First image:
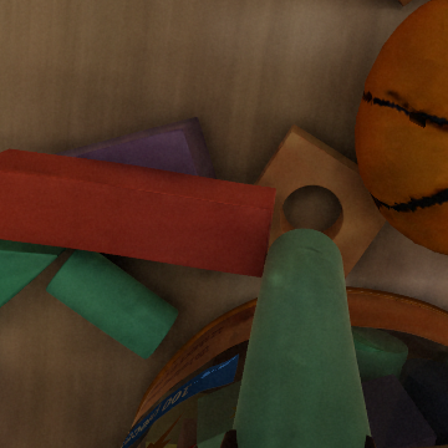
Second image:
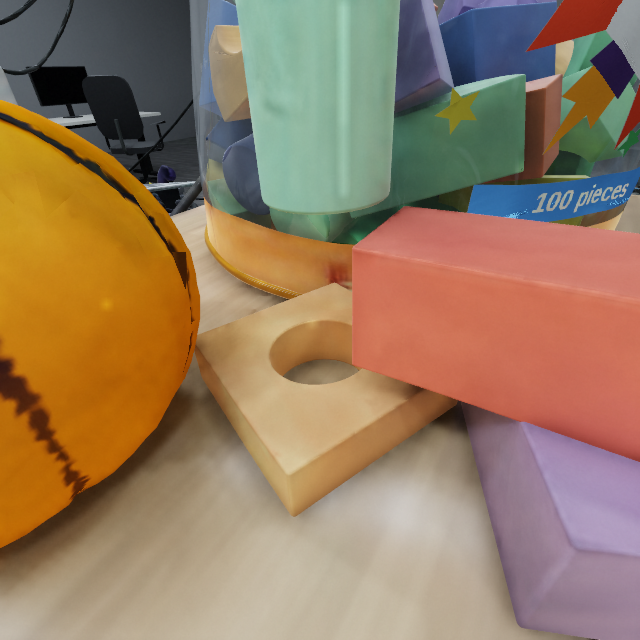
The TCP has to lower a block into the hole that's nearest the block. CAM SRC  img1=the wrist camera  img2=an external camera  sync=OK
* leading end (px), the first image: (304,263)
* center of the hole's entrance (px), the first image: (311,216)
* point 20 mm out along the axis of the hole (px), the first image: (310,229)
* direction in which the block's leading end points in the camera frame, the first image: [0.04, -0.22, 0.97]
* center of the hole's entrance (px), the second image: (320,349)
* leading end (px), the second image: (325,195)
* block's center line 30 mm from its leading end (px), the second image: (319,72)
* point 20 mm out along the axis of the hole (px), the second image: (318,303)
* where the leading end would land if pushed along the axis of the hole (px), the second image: (329,347)
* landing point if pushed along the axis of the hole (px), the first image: (306,220)
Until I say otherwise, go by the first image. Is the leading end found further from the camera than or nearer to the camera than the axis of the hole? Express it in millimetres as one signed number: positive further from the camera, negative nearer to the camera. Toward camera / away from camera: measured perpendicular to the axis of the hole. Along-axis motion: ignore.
+2.3
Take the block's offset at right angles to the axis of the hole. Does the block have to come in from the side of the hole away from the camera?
Yes
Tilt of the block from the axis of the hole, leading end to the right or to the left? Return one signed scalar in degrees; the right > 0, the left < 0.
-1.0
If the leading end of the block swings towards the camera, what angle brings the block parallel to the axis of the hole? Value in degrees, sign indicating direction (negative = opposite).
+1.1
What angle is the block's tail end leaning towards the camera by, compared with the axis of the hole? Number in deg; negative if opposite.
+1.1
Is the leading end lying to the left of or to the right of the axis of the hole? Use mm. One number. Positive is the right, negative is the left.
-2.6
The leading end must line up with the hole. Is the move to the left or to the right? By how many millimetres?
right, 2.6 mm
